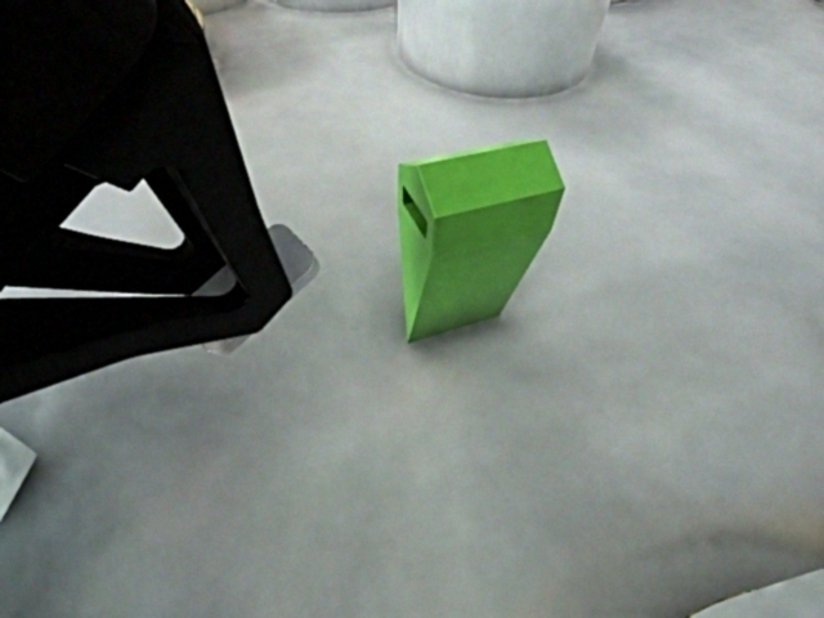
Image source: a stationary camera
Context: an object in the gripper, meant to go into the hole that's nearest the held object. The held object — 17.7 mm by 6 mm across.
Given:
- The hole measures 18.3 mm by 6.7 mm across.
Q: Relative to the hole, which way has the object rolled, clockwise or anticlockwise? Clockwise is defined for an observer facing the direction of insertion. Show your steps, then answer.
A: Across its leading end, its midline runs from (285, 224) to (321, 261)
Matched to the hole, that would run from (288, 228) to (318, 257)
So it's rolled about 16° clockwise
=> clockwise
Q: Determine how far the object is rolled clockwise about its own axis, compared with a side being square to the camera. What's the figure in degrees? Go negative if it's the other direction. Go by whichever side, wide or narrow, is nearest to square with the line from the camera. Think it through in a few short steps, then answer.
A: Across its leading end, its midline runs from (285, 224) to (321, 261)
Square to the camera, that would run from (281, 219) to (323, 264)
So it's rolled about 31° anticlockwise
=> -31
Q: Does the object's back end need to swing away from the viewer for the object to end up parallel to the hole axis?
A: no
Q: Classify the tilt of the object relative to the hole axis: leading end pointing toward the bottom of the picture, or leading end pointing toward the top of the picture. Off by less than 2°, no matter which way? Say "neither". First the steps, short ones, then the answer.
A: Leading end at (302, 242)
10 mm back along its center line: (274, 268)
If it were straight, that would be at (264, 251)
The difference has a component of 18.4 px toward the bottom of the picture
At about 3.87 px/mm, that's 18.4 / 3.87 = 4.8 mm
Its back end leans asin(4.8 / 10) = 29° that way, so its leading end points toward the top of the picture
=> up
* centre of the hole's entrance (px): (414, 211)
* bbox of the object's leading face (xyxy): [282, 220, 323, 264]
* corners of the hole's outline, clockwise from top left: (402, 184), (427, 222), (426, 240), (402, 202)
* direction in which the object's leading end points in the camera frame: [0.72, -0.68, 0.11]
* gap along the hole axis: 33.0 mm
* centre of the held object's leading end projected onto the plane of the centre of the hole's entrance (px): (417, 216)
